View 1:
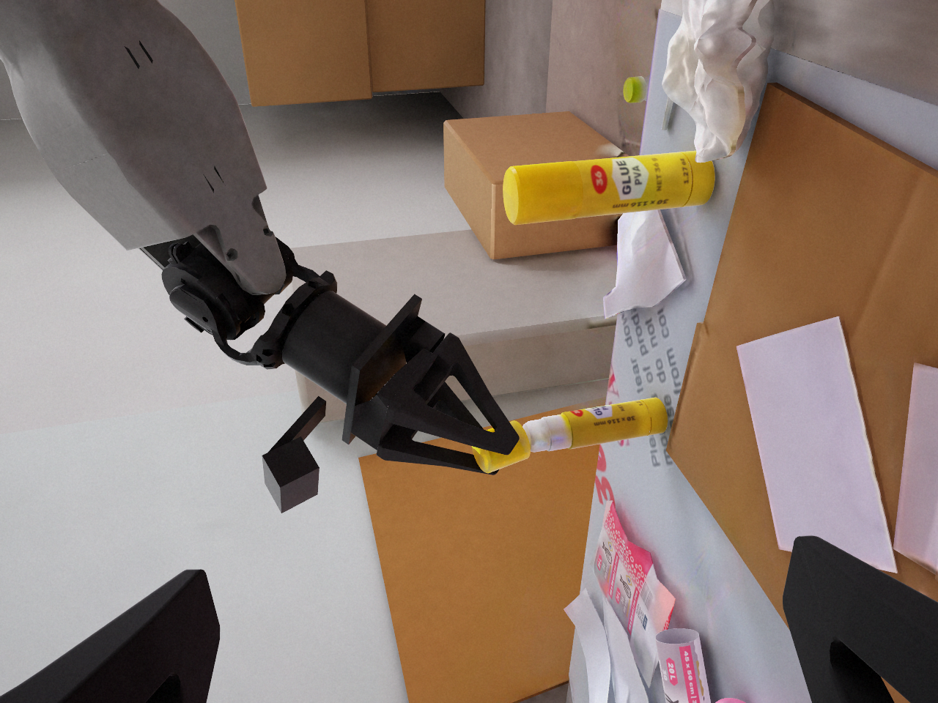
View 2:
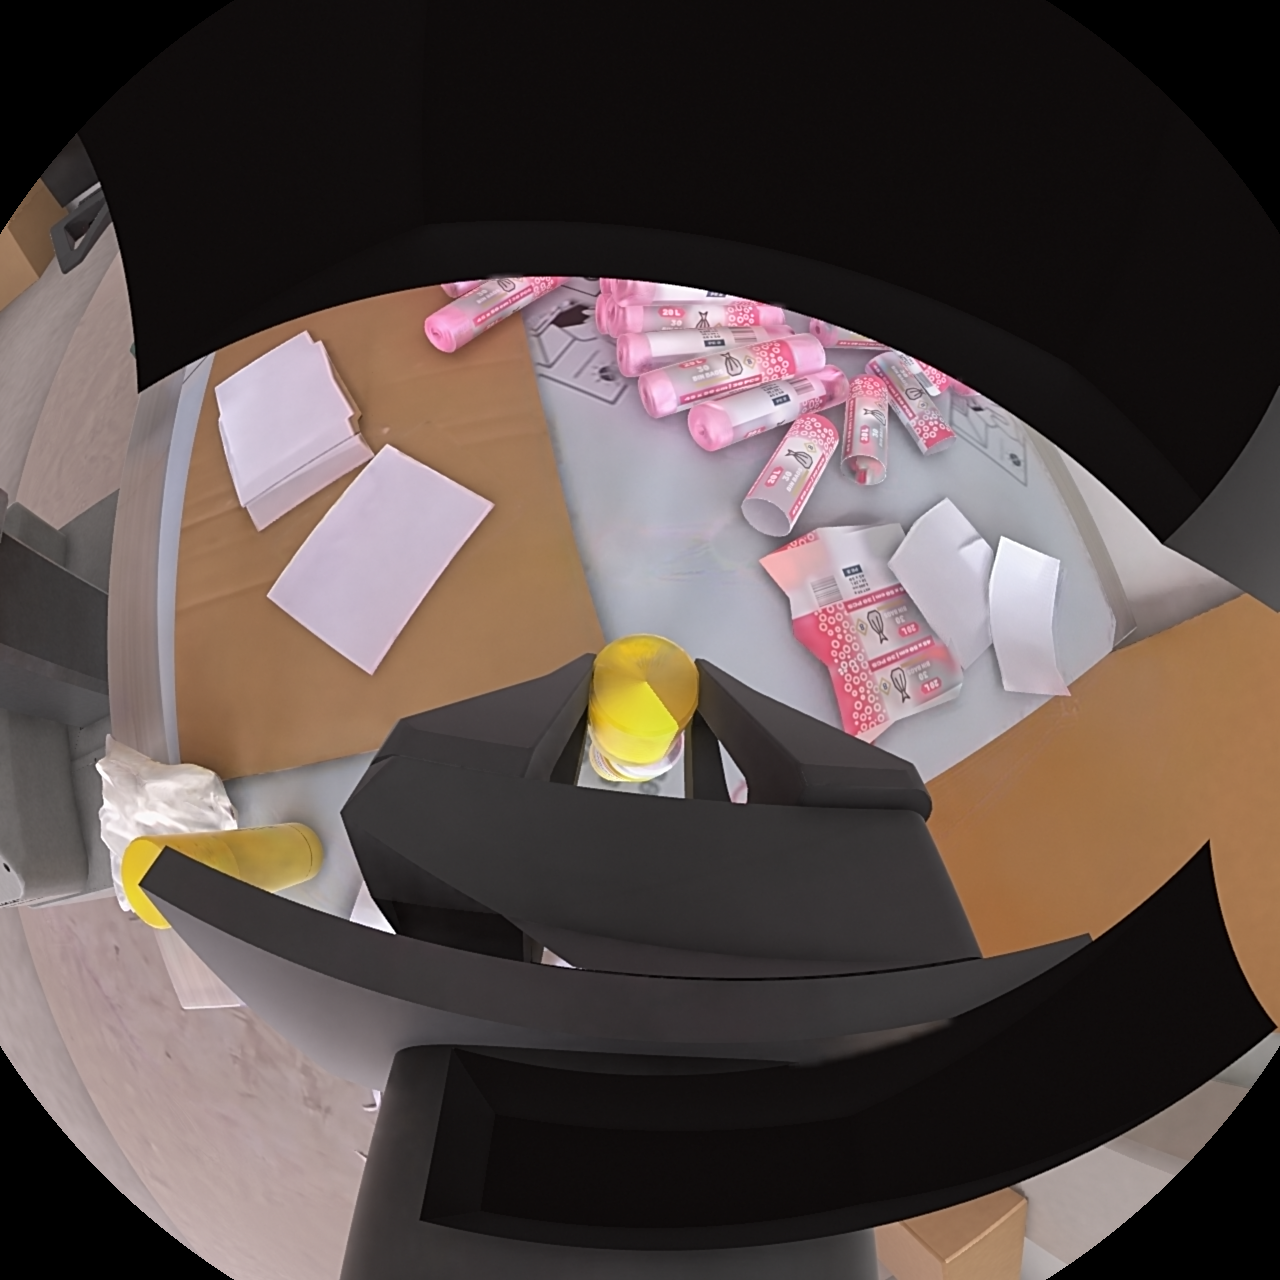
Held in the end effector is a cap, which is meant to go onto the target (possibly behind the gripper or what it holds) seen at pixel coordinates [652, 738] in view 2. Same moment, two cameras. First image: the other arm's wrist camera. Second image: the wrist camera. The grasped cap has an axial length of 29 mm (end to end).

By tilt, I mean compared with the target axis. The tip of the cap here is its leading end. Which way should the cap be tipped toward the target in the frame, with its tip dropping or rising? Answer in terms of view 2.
rising

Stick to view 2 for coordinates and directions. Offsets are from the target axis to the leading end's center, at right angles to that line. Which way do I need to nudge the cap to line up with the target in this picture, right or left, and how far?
Right, 6.1 mm

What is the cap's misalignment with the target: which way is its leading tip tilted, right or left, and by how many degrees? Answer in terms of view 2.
Right, 3 degrees

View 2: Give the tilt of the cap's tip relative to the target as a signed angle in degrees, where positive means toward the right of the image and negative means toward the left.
+3°

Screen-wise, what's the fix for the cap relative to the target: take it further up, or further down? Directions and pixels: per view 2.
Take it further down on the screen.

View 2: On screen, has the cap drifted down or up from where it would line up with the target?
Up

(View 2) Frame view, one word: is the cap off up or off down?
up
